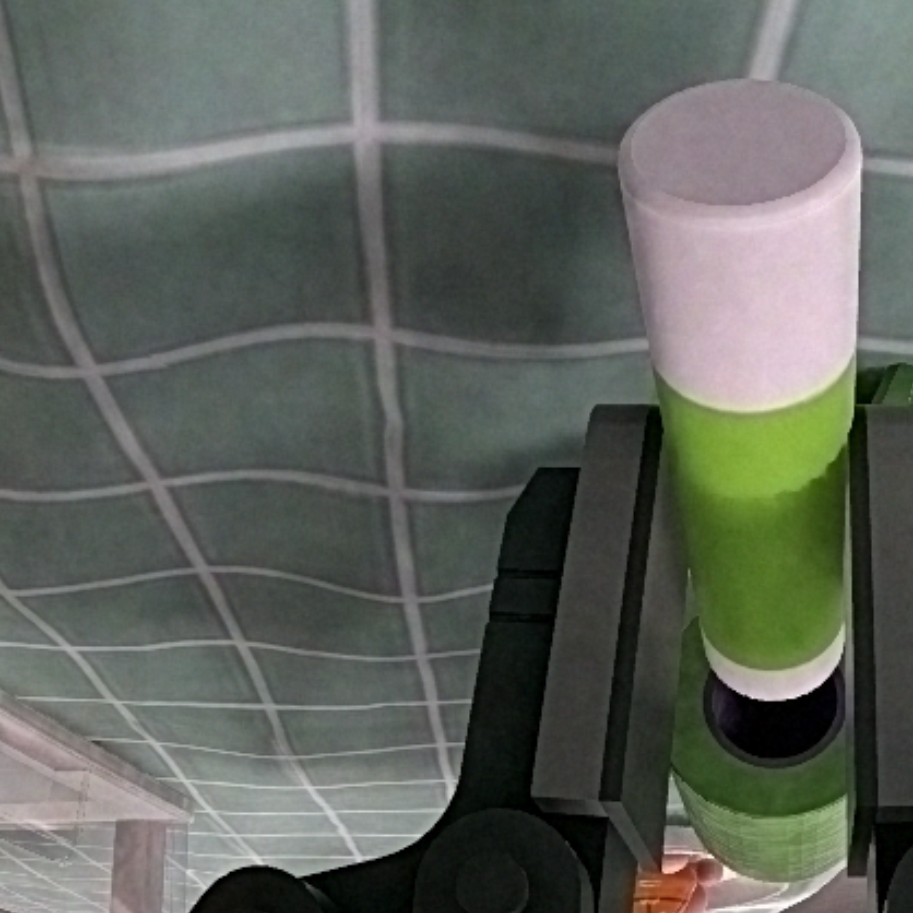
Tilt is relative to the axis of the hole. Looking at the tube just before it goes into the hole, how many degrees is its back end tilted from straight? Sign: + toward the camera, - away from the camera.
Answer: -5.0°
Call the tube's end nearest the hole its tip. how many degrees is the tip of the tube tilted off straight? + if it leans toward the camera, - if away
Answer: +5.0°
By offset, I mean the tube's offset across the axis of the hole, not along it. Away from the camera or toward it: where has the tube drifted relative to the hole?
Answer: Toward it
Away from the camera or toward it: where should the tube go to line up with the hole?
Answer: Away from it
